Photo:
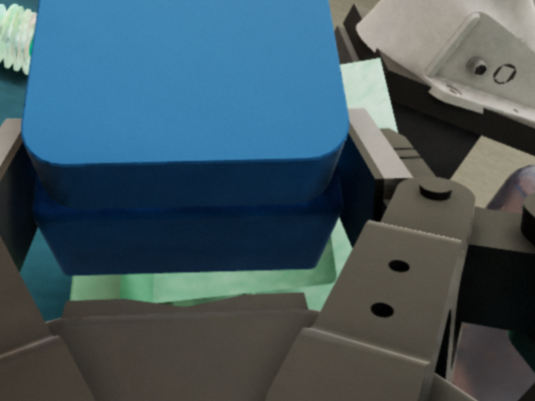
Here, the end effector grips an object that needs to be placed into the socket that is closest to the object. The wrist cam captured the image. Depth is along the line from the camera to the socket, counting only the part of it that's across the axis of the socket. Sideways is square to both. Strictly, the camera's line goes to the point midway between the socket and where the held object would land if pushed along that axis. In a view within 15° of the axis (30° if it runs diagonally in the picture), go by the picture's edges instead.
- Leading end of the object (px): (188, 155)
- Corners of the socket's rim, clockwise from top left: (131, 126), (311, 97), (337, 283), (118, 307)
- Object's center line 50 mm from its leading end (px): (185, 54)
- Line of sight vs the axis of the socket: 31.2 degrees
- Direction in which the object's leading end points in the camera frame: [0.00, 0.57, 0.82]
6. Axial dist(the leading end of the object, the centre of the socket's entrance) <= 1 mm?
No
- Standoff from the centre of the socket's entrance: 39 mm
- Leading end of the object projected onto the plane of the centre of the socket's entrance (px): (221, 218)
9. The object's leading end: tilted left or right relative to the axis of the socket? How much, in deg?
Left, 11.4 degrees
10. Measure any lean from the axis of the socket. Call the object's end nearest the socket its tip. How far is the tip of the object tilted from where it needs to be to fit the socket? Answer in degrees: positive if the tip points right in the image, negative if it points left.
-11.4°
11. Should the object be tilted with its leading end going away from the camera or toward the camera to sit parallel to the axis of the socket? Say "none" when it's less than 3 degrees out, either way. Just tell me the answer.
Toward
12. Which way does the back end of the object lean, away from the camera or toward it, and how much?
Toward the camera, 11.2 degrees.
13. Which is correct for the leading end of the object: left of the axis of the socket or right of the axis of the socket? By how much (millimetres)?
Left, 4 mm
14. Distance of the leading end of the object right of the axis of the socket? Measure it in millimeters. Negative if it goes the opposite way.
-4
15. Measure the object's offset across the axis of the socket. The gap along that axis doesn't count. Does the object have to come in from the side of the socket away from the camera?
No
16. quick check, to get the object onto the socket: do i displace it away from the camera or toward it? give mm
away from the camera, 8 mm
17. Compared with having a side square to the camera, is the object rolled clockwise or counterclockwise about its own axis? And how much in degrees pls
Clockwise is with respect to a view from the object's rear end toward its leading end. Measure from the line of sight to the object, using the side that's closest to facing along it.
Clockwise, 0.6 degrees
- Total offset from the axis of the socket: 8 mm
